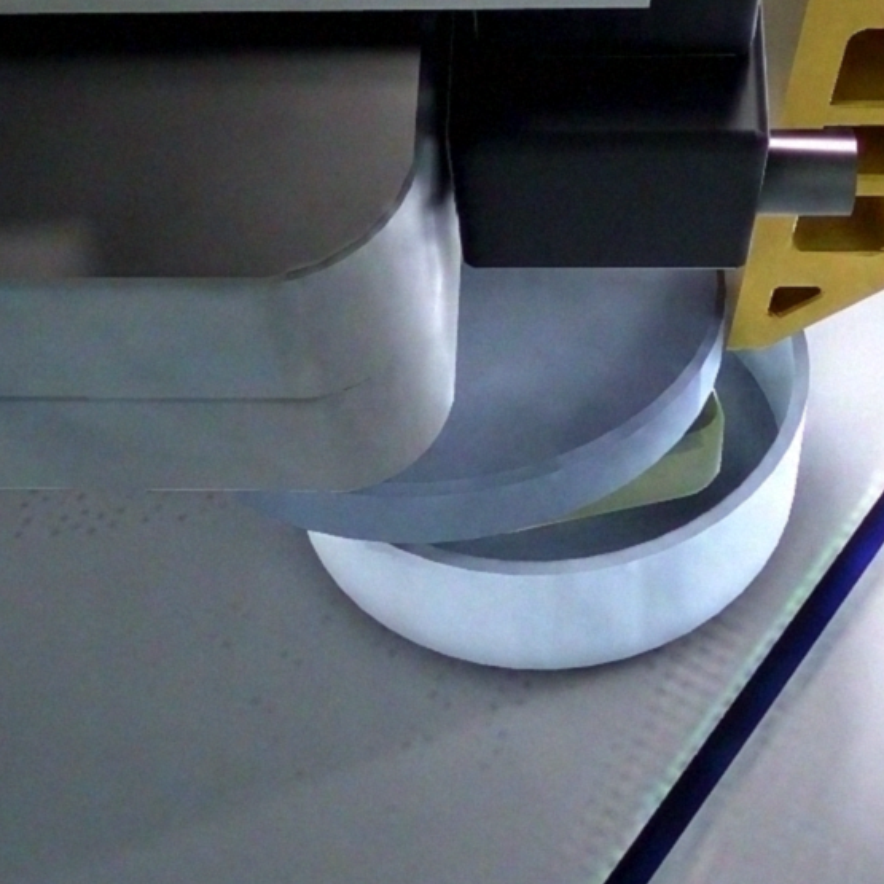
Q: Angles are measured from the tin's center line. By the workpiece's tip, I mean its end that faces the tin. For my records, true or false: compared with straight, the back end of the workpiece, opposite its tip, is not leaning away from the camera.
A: False
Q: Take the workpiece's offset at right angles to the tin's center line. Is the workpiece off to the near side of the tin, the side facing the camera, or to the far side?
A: far
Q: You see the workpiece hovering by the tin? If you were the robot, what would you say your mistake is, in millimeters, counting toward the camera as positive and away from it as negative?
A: -1.8 mm
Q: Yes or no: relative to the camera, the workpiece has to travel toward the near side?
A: Yes
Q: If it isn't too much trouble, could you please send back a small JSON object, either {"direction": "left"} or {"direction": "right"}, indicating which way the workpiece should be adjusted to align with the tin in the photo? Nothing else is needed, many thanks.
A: {"direction": "right"}
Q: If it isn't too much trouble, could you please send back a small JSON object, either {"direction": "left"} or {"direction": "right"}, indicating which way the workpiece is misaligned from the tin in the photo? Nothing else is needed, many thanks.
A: {"direction": "left"}
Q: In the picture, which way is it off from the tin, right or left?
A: left
